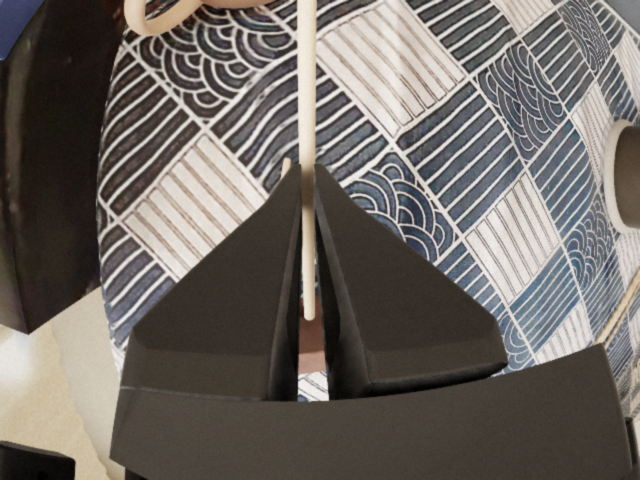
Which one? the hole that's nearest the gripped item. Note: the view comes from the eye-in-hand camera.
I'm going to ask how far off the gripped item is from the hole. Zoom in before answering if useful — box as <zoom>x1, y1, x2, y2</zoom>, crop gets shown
<zoom>260, 260, 360, 360</zoom>
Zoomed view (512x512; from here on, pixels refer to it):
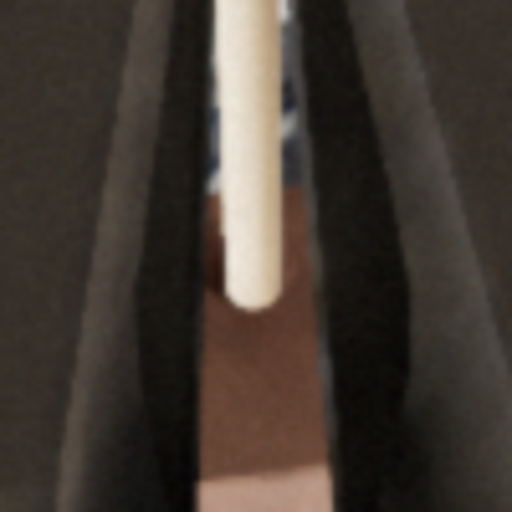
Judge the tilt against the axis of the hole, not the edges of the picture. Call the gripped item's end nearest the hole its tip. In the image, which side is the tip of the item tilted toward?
Right
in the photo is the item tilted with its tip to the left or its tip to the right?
right
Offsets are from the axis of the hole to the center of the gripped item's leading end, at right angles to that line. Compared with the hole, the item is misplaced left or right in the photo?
Right
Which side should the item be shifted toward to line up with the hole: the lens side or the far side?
the far side
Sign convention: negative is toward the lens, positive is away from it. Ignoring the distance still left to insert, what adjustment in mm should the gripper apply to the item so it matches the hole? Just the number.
6.9
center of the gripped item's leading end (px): (253, 290)
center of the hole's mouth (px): (242, 260)
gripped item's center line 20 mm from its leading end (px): (250, 152)
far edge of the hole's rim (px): (252, 219)
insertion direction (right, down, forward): [-0.17, 0.77, 0.62]
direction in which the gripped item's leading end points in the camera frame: [-0.01, 0.78, 0.62]
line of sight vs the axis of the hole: 38 degrees
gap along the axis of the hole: 4.6 mm
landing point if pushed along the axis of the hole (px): (247, 317)
